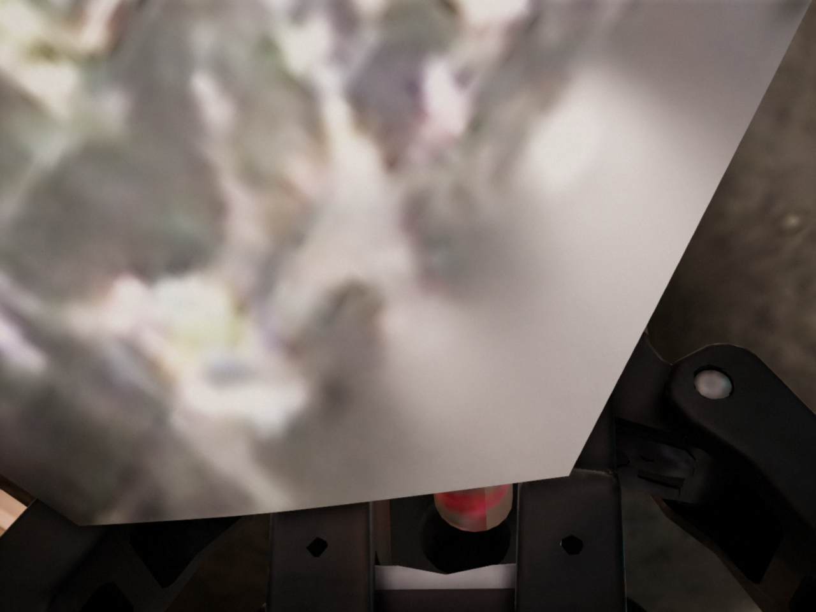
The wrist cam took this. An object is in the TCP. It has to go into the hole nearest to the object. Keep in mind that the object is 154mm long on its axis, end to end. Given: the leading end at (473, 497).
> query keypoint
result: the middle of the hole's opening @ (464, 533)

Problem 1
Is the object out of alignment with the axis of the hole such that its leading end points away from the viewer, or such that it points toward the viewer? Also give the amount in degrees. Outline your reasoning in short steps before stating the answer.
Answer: If it were straight, the object would be seen about 24° from end-on
It's seen about 31° from end-on
Its rear end leans 31 - 24 = 7° away from the viewer, so its leading end points toward the viewer
=> 7° toward
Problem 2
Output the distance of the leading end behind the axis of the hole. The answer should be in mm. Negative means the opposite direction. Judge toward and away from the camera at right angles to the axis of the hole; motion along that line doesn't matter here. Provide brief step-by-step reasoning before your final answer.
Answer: Leading end at (473, 497), hole at (464, 533)
Gap along the axis ≈ 3.8 mm
Pushed straight in, it lands at (474, 503)
Its miss has a component of 27.8 px away from the viewer
Scale that way ≈ 3.87 px/mm
Offset = 27.8 / 3.87 = 7.2 mm
=> 7.2
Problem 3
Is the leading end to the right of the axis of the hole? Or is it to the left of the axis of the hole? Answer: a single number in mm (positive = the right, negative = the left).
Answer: 3.5
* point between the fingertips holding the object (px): (451, 198)
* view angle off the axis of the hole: 22°
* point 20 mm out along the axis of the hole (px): (458, 500)
